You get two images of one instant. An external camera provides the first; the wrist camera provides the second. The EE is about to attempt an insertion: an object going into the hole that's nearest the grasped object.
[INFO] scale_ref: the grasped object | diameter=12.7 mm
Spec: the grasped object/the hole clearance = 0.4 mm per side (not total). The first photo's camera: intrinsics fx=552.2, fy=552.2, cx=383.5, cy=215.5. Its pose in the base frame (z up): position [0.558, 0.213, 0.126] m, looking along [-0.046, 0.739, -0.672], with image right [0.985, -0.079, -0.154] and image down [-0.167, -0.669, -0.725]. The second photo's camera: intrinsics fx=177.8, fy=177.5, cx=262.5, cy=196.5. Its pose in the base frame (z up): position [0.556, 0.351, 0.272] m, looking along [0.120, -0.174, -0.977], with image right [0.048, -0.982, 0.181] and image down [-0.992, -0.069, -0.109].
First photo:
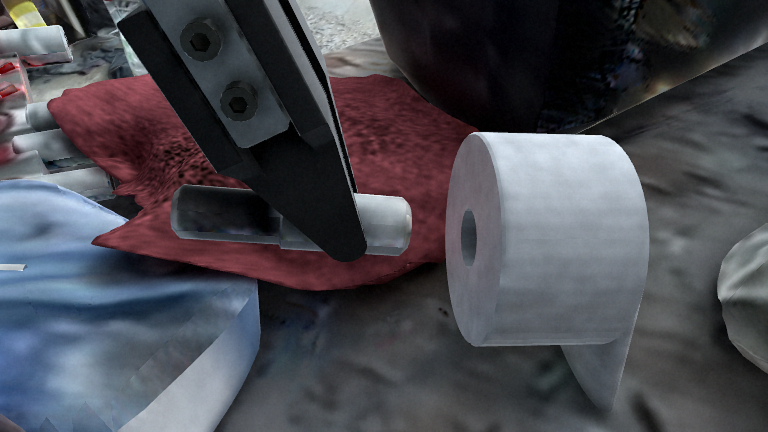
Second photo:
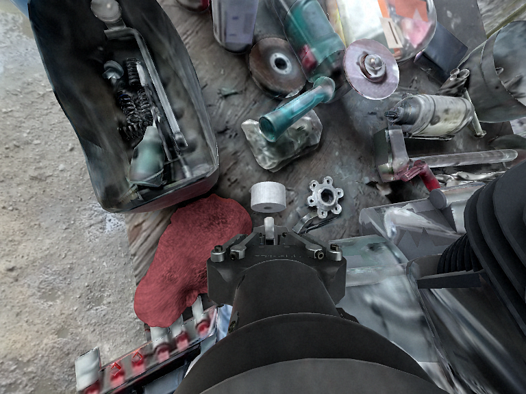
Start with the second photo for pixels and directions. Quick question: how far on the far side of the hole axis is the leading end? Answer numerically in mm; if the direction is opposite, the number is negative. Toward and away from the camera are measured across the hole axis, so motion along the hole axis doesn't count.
-3.3
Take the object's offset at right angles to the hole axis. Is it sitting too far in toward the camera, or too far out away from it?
Too far in toward the camera
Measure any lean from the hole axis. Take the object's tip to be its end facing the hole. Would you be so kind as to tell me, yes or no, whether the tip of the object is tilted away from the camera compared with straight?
Yes
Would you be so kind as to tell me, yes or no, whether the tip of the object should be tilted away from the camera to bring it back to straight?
No
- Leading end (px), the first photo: (406, 227)
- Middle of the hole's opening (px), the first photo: (468, 238)
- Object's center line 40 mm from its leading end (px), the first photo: (219, 214)
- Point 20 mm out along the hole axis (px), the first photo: (380, 238)
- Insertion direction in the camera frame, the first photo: [0.99, 0.01, 0.11]
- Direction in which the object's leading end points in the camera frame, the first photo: [0.98, 0.07, 0.16]
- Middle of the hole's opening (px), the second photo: (268, 208)
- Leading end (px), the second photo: (268, 217)
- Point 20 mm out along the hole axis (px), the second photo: (268, 222)
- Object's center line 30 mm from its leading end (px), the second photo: (269, 240)
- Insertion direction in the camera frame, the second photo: [0.00, -0.94, 0.35]
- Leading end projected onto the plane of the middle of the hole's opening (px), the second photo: (268, 207)
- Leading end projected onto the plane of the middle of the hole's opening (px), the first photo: (471, 227)
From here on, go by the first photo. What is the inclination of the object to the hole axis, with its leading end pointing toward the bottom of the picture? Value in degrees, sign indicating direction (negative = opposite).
4
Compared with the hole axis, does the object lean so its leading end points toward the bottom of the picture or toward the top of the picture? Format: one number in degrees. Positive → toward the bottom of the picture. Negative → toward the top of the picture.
4
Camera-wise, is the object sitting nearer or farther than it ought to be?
nearer
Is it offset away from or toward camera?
Toward
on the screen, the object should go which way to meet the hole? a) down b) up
a
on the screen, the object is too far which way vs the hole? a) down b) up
b
